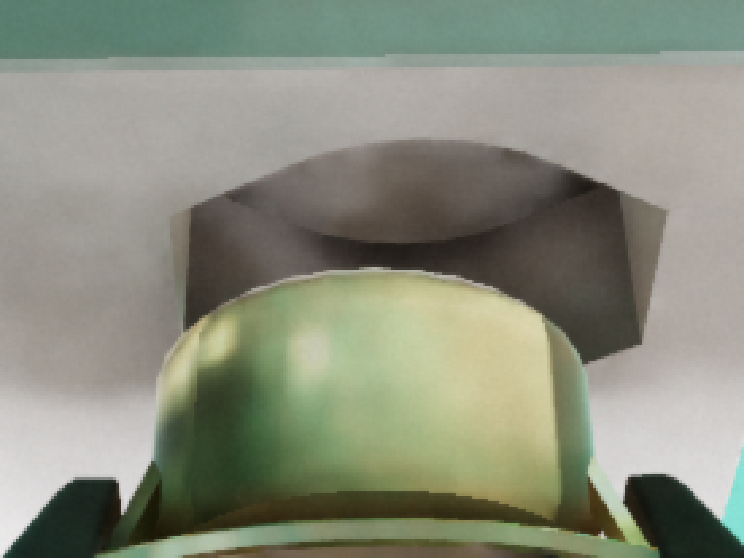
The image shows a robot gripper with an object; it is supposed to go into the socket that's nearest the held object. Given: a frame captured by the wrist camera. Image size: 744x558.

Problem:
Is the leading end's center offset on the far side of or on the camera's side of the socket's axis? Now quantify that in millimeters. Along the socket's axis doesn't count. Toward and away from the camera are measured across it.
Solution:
2 mm to the far side

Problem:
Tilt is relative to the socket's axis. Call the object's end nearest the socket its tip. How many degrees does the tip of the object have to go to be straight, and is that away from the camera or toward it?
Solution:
5°, away from the camera

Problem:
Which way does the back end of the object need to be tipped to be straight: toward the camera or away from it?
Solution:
The back end needs to be tipped toward the camera.

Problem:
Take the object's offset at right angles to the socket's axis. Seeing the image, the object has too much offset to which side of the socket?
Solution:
The left

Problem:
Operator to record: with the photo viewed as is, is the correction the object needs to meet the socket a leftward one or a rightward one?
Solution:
Rightward
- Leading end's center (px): [371, 357]
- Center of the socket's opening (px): [415, 283]
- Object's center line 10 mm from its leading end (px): [373, 512]
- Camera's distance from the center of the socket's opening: 11.9 cm
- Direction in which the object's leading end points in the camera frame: [-0.02, -0.75, 0.66]
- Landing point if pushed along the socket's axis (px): [369, 304]
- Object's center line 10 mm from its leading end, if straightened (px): [374, 505]
